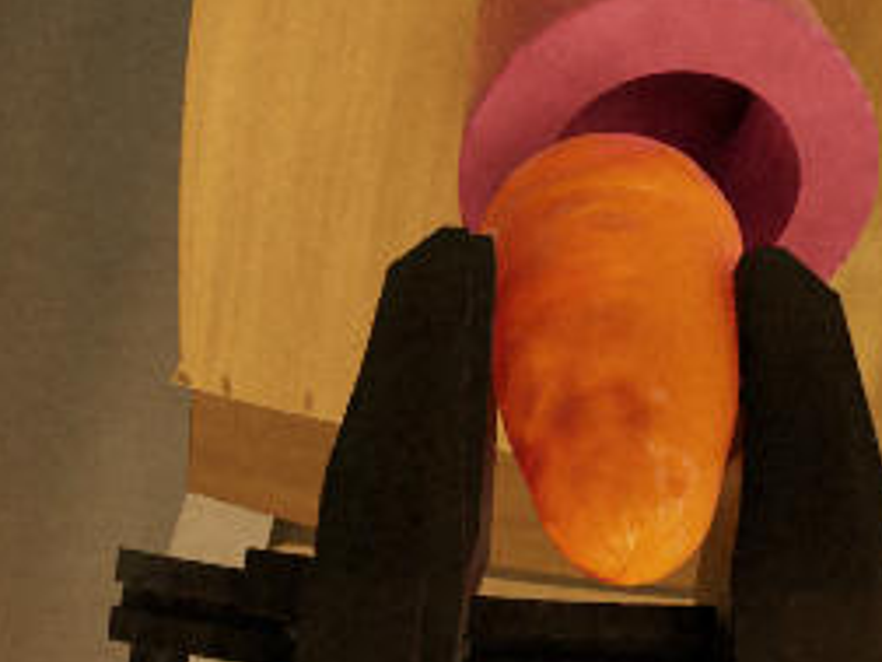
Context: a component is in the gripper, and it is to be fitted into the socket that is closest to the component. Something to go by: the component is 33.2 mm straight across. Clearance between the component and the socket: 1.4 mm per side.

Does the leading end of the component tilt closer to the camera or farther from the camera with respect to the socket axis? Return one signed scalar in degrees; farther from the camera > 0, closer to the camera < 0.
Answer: +4

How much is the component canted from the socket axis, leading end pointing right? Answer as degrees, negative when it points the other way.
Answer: +1
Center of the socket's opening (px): (673, 189)
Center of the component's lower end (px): (607, 240)
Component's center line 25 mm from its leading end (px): (615, 347)
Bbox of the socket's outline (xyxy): [542, 71, 800, 295]
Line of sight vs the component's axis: 29°
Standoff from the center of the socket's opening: 11.1 mm
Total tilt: 5°
